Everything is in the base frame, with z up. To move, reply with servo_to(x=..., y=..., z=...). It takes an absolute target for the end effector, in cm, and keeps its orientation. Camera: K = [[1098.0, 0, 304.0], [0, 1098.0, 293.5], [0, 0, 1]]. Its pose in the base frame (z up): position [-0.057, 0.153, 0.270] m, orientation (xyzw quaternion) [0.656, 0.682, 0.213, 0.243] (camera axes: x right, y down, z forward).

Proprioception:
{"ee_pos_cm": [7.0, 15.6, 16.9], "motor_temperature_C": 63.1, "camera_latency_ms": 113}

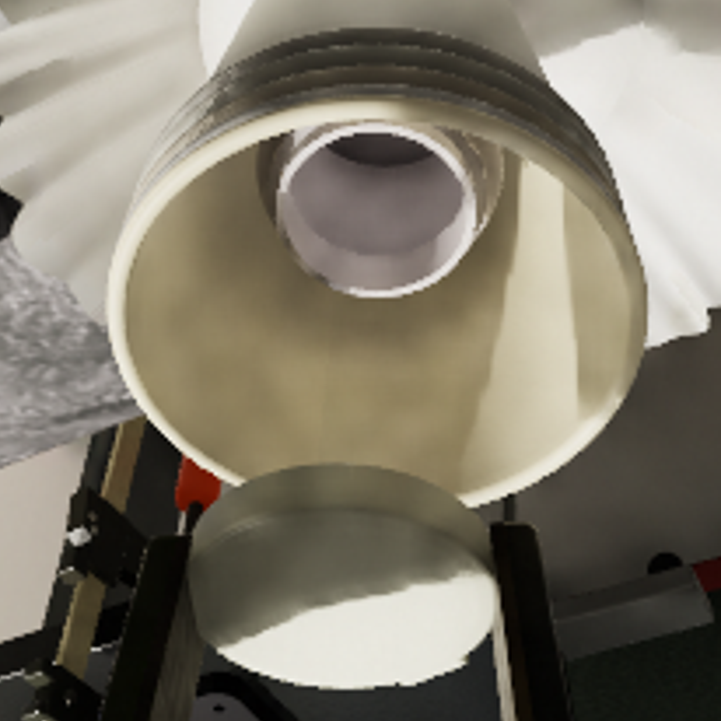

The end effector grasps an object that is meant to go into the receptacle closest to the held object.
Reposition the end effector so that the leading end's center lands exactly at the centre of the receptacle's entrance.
servo_to(x=5.7, y=16.0, z=13.5)
